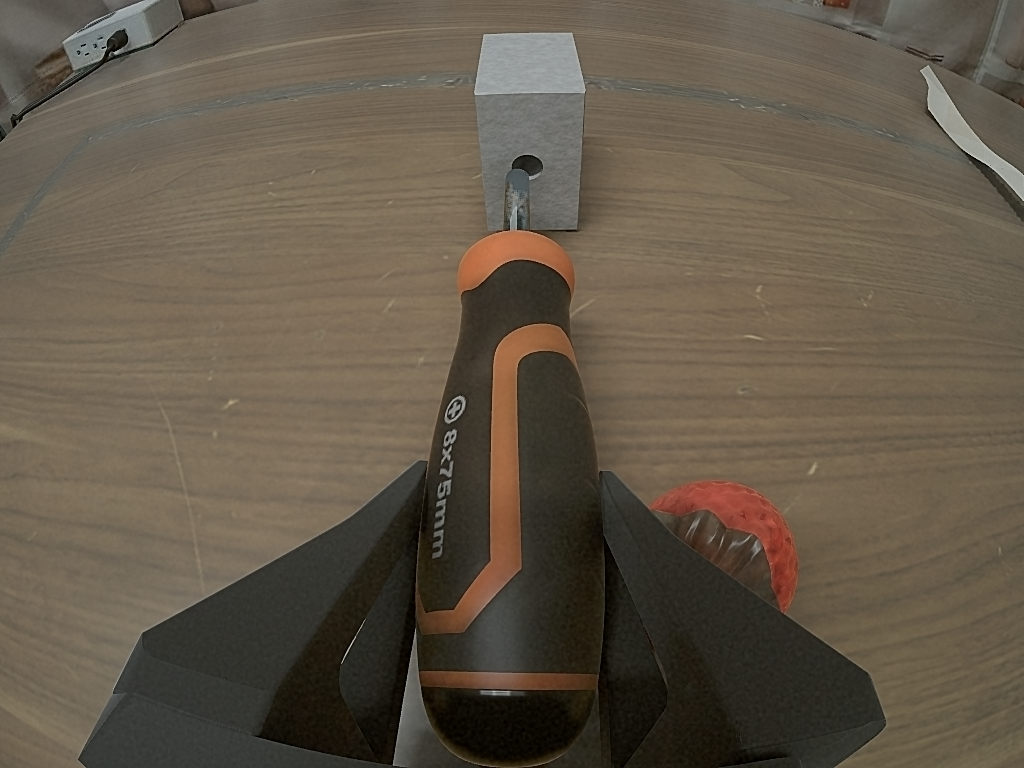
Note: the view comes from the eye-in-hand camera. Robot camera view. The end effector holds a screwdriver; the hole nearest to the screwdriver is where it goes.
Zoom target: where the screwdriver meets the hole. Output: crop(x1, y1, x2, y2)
crop(460, 140, 560, 240)
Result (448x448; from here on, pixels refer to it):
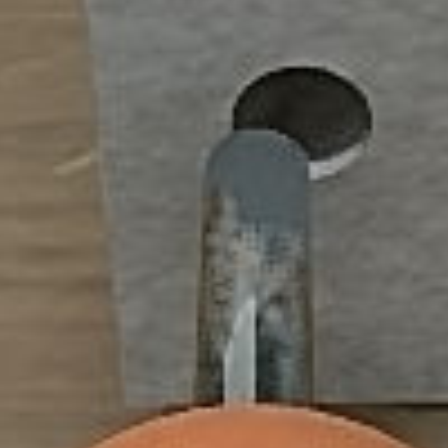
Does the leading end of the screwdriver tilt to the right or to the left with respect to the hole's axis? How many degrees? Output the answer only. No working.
Right, 0.1 degrees
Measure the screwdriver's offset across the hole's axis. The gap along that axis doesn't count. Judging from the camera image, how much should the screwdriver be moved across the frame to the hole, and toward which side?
3.5 mm toward the right
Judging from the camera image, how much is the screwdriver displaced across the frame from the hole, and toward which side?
3.5 mm toward the left
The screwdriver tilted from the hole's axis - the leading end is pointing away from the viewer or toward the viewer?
Away
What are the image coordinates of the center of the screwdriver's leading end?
(257, 170)
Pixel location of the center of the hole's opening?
(301, 123)
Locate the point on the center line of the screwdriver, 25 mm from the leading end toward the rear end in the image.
(255, 361)
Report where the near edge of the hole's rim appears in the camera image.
(301, 65)
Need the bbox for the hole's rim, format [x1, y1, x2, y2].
[230, 66, 372, 178]
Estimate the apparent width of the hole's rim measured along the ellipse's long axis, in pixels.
142 px
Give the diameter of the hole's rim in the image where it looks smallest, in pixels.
112 px
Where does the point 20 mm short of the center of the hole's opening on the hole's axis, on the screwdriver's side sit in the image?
(303, 274)
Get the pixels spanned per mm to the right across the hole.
12.5
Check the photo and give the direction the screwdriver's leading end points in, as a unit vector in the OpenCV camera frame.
[0.01, -0.82, 0.57]
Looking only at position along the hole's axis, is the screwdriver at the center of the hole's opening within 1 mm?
No
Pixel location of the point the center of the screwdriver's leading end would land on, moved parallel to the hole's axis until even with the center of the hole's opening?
(257, 125)
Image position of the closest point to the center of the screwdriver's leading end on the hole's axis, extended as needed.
(302, 169)
